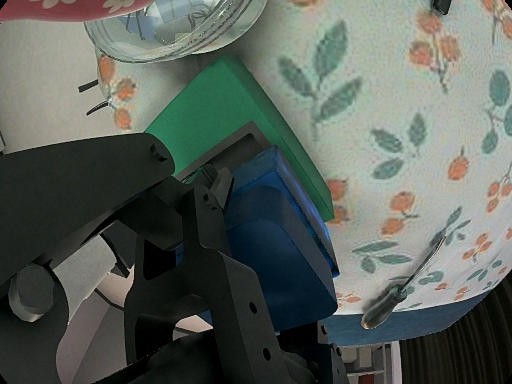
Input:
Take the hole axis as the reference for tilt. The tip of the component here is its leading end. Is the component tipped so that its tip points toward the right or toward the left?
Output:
Its tip points toward the left.

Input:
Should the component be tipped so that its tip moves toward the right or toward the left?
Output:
Its tip should move toward the right.

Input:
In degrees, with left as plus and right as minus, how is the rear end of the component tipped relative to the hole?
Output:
-2°

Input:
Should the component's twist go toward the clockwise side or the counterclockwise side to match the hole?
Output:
counterclockwise

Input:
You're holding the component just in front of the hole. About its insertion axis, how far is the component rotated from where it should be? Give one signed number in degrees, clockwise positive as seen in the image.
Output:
+2°

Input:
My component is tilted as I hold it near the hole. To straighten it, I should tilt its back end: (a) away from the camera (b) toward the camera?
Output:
a

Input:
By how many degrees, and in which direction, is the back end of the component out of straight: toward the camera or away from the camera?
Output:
11°, toward the camera

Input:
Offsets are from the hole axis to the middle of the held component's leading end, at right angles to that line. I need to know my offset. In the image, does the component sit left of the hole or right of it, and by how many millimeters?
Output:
Right of it, 13.6 mm

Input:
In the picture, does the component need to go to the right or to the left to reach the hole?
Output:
It needs to go to the left.

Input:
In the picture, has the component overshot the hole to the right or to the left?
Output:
It has overshot to the right.
